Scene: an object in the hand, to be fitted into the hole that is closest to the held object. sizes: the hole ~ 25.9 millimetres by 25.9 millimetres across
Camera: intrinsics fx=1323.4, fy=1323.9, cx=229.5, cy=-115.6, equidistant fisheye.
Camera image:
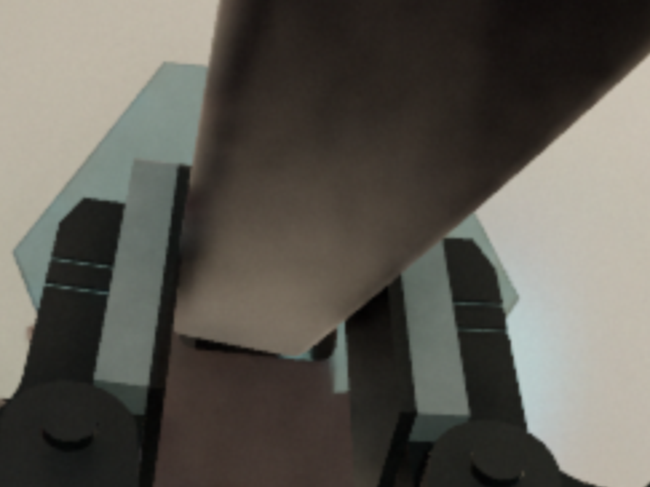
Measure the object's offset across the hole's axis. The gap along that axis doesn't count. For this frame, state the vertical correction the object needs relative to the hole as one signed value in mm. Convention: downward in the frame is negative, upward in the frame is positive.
+4.0 mm

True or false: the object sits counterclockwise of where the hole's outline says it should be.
False.

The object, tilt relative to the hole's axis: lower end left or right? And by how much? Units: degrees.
left, 6.4°

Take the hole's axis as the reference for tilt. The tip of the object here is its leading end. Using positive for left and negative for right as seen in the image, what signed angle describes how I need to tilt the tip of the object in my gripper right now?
-6.4°

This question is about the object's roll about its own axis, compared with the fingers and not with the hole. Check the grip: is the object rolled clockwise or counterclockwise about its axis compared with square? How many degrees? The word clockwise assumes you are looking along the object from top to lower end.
clockwise, 5.5°

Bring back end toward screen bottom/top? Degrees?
Toward screen top, 2.4°

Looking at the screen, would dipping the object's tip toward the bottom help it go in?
Yes
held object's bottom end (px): x=249, y=276
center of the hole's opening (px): x=263, y=278
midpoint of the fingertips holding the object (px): x=271, y=273
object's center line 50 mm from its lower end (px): x=284, y=208
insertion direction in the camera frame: [0.05, 0.47, 0.88]
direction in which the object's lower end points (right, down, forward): [-0.07, 0.43, 0.90]

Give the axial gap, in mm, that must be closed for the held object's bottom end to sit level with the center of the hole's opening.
Unclear from nearly end-on: probably 4 to 27 mm. A look from the side would help.
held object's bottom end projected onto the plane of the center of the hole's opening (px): x=253, y=302
